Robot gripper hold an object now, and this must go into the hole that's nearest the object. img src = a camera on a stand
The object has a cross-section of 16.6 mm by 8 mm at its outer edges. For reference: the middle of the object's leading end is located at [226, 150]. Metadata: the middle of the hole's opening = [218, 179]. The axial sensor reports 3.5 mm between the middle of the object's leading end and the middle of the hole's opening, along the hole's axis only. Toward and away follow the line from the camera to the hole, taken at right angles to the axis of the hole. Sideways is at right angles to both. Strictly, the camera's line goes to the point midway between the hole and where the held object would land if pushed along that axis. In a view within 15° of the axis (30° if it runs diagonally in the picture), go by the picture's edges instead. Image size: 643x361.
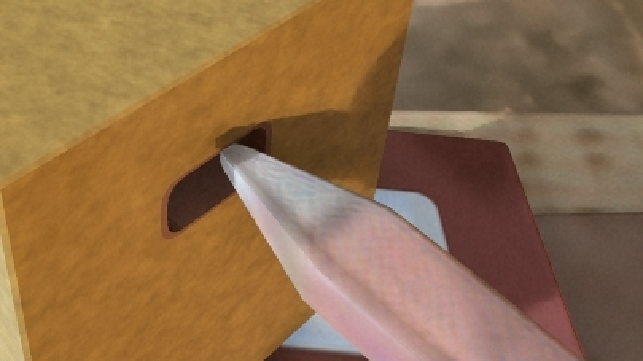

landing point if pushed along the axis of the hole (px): [208, 136]
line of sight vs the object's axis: 67°
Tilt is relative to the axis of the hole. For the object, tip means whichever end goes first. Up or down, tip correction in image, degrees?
Down 2°
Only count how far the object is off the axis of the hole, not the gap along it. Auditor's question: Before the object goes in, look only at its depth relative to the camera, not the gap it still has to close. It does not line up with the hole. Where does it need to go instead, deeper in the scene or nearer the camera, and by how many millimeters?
Deeper in the scene, 10.0 mm
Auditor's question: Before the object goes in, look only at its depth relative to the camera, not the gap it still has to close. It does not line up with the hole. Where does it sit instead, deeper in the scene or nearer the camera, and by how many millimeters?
Nearer the camera, 10.0 mm
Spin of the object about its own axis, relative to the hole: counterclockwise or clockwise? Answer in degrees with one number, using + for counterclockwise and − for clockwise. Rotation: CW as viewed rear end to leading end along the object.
-6
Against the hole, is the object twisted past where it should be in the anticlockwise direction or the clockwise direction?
clockwise
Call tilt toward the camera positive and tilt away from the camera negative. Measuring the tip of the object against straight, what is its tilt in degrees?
+6°
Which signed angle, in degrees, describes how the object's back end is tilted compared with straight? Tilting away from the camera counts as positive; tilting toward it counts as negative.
+6°
